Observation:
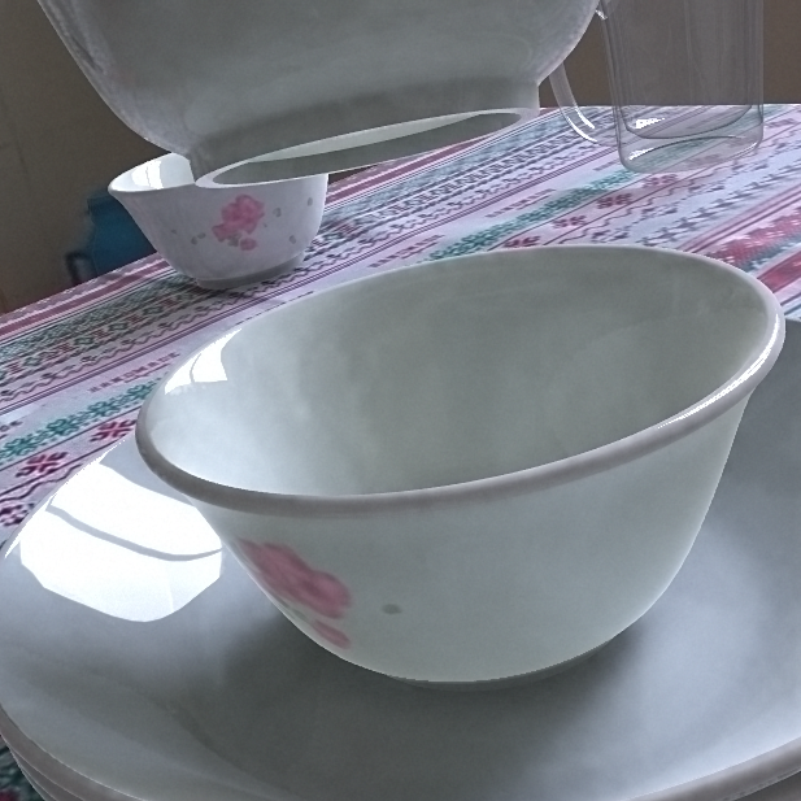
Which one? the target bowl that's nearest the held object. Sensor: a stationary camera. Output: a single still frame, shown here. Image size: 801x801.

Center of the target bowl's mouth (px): (442, 348)
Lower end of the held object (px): (365, 151)
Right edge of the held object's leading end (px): (539, 114)
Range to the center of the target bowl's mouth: 19.3 cm
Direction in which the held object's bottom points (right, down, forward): [0.19, 0.96, 0.19]
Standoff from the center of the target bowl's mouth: 35.7 mm
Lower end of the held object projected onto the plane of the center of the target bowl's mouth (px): (408, 363)
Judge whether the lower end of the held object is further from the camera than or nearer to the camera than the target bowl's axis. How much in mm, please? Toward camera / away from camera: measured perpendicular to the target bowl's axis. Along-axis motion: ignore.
Nearer, 3.6 mm
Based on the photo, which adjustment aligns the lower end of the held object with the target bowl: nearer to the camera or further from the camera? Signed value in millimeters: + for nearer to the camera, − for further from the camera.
-3.6
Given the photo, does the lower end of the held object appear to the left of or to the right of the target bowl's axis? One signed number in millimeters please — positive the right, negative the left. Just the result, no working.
-6.2
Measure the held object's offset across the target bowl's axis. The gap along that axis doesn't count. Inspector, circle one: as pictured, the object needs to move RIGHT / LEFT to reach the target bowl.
Right
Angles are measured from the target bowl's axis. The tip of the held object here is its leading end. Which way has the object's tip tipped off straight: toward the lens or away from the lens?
Toward the lens, by 16°.
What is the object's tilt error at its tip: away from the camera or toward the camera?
The tip is off by 16° toward the camera.
